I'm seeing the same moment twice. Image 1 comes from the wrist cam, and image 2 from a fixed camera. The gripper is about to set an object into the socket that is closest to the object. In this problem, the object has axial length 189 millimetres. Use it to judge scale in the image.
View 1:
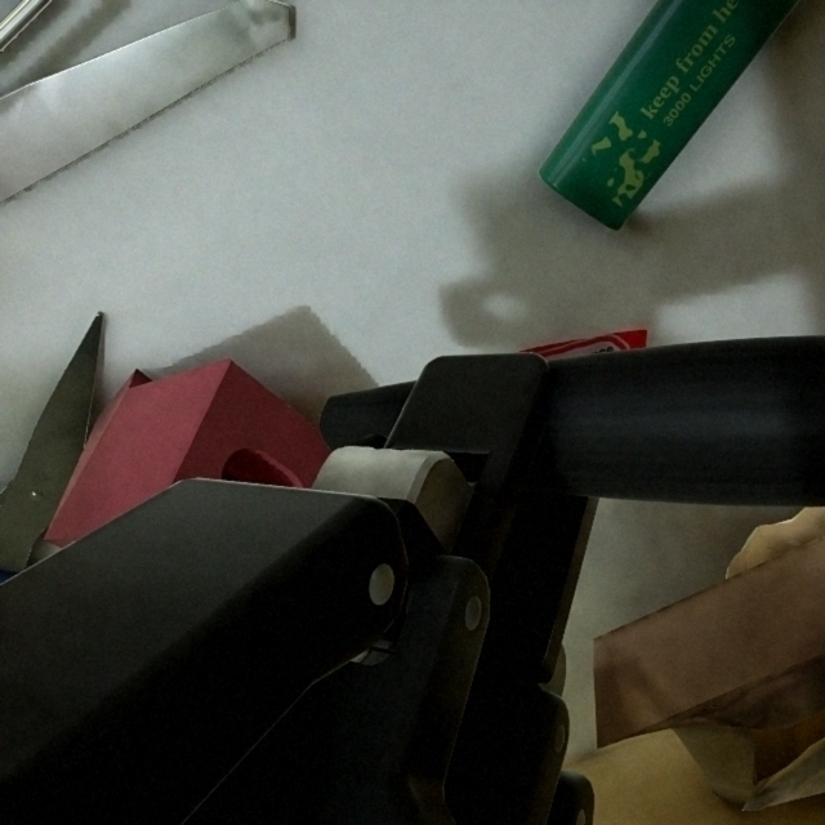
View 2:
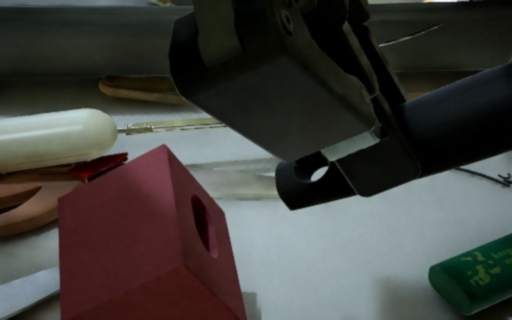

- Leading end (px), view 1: (341, 433)
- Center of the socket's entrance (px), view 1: (266, 492)
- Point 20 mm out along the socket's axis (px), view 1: (328, 485)
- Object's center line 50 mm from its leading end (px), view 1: (582, 428)
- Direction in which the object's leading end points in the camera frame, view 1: [-0.85, 0.03, 0.53]
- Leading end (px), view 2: (281, 187)
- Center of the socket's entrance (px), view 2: (204, 225)
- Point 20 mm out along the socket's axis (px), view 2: (256, 199)
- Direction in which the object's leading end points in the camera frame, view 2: [-0.89, 0.33, 0.33]
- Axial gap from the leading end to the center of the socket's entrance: 27 mm
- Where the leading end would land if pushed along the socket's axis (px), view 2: (211, 221)
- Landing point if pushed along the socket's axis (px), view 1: (255, 448)
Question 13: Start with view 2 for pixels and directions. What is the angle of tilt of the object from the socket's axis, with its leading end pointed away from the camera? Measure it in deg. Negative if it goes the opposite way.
+7.3
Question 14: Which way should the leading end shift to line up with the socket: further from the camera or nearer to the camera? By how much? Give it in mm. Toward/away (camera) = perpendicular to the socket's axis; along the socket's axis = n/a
Nearer, 10 mm
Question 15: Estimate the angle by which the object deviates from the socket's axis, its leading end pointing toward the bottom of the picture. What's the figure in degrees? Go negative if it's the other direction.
-6.0
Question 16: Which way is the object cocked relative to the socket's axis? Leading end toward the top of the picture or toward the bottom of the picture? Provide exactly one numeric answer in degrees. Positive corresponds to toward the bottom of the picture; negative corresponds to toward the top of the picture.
-6.0
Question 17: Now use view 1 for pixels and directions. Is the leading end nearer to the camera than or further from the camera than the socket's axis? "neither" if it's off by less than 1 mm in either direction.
Nearer
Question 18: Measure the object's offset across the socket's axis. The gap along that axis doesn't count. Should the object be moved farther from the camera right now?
Yes
